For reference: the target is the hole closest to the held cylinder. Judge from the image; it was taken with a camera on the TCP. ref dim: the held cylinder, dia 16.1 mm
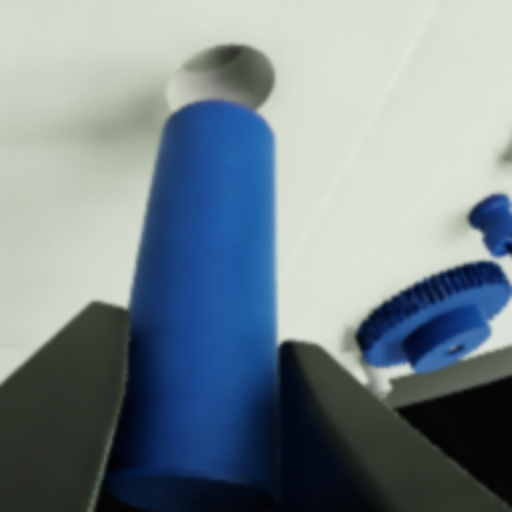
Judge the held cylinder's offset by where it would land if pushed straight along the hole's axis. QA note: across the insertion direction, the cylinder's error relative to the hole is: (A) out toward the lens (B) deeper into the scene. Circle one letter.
A
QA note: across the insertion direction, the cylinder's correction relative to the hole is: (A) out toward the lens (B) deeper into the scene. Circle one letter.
B
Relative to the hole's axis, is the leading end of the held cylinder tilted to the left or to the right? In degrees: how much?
right, 16°
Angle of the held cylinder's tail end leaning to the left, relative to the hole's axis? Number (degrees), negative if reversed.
16
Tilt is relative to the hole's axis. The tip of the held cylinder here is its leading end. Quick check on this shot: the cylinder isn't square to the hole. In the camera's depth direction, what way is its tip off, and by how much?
Away from the camera, 10°
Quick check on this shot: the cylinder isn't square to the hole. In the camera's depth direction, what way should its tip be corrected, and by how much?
Toward the camera, 10°
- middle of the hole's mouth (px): (222, 88)
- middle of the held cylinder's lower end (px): (218, 142)
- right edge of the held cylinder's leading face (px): (275, 134)
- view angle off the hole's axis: 45°
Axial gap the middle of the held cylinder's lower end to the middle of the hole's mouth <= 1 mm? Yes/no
no
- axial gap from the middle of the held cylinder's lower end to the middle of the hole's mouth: 11.3 mm
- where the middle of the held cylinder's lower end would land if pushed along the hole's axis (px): (201, 88)
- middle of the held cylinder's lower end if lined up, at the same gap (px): (240, 141)
